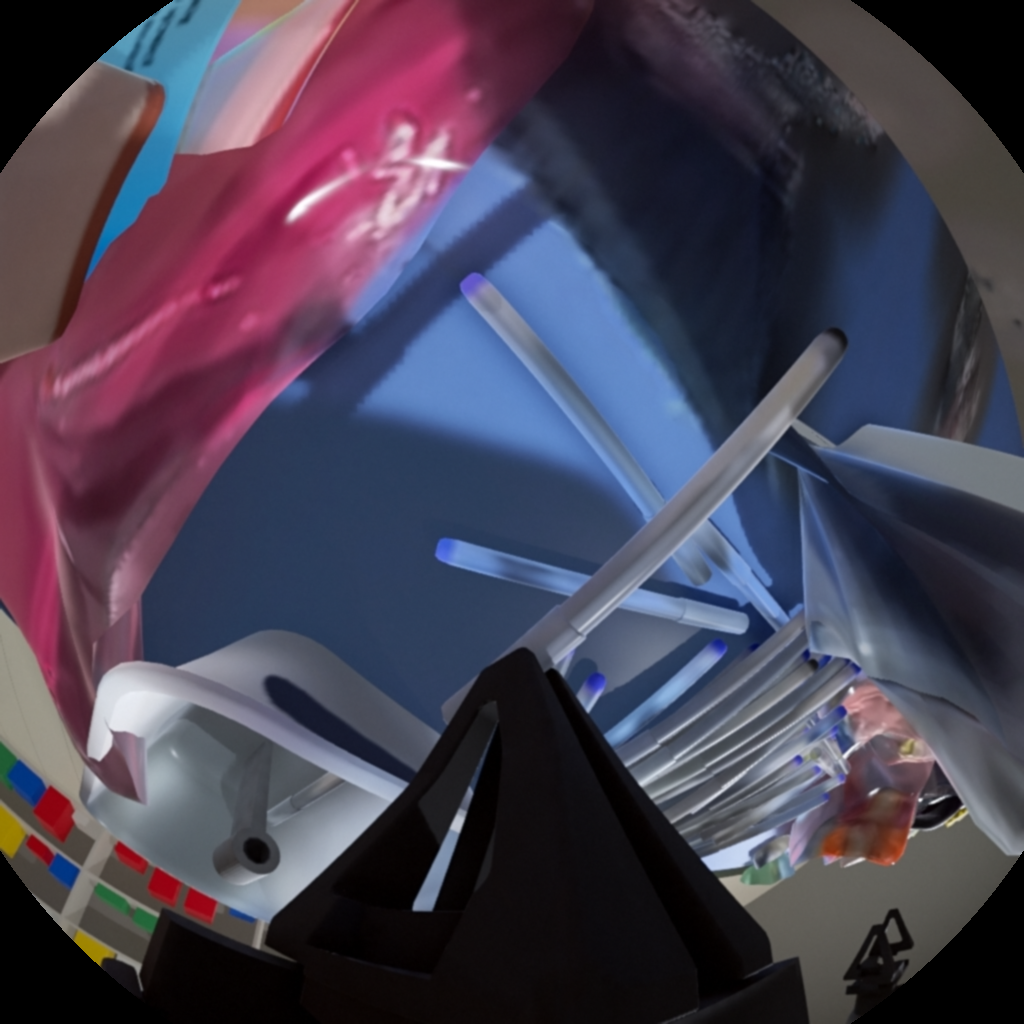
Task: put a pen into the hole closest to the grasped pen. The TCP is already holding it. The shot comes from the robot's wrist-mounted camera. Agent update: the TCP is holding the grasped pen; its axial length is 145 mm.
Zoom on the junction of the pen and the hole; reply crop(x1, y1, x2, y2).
crop(180, 490, 650, 960)
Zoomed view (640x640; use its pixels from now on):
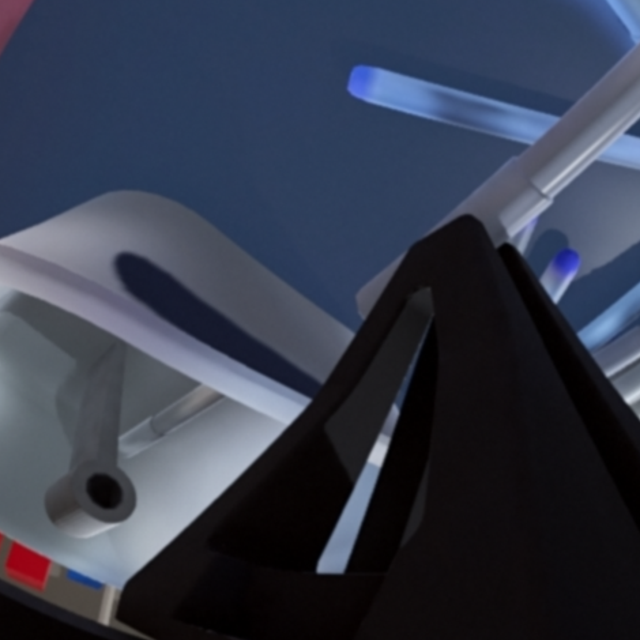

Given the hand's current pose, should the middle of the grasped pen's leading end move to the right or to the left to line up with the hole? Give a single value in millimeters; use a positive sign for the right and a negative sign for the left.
-2.2

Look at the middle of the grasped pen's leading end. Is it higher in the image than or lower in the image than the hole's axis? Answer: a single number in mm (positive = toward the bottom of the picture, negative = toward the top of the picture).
-4.5
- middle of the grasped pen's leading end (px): (370, 313)
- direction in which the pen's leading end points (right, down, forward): [-0.70, 0.70, 0.14]
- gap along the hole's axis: 129.1 mm
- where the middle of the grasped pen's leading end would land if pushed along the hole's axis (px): (115, 485)
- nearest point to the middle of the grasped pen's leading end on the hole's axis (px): (359, 322)
